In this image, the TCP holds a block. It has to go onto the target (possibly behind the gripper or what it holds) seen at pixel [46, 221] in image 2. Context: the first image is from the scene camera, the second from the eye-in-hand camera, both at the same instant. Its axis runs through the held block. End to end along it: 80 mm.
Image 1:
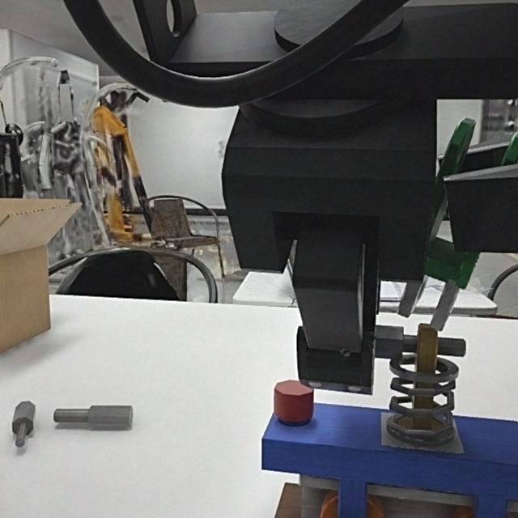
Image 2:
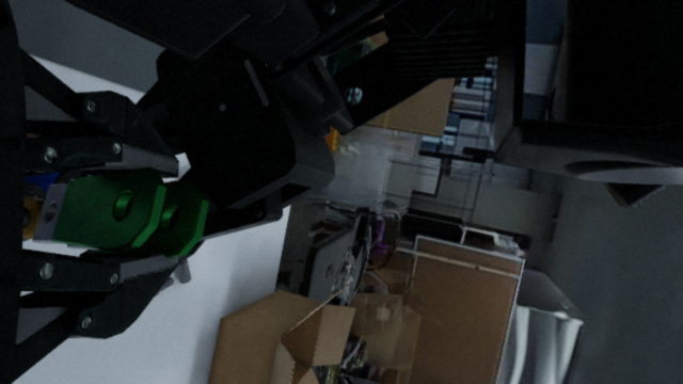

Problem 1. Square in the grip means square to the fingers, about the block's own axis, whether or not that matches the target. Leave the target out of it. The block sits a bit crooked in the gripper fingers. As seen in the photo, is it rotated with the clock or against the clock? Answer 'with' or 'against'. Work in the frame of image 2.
with
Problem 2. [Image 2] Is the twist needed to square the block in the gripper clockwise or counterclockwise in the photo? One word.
counterclockwise
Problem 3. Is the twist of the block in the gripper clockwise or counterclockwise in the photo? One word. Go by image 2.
clockwise
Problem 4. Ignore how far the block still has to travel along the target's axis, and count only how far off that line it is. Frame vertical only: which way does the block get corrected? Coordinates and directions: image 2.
Toward the bottom
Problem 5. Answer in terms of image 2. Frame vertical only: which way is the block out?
Toward the top
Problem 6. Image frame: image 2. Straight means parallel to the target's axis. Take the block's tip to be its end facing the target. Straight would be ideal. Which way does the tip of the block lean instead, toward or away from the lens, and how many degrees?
Away from the lens, 18°
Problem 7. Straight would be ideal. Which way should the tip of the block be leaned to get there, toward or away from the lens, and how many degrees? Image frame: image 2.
Toward the lens, 18°
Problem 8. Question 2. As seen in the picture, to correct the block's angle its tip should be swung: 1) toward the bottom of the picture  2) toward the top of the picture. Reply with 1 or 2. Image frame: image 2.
2
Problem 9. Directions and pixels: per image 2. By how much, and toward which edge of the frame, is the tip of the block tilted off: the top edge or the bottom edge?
9° toward the bottom edge
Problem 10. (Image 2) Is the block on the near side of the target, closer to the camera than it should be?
No
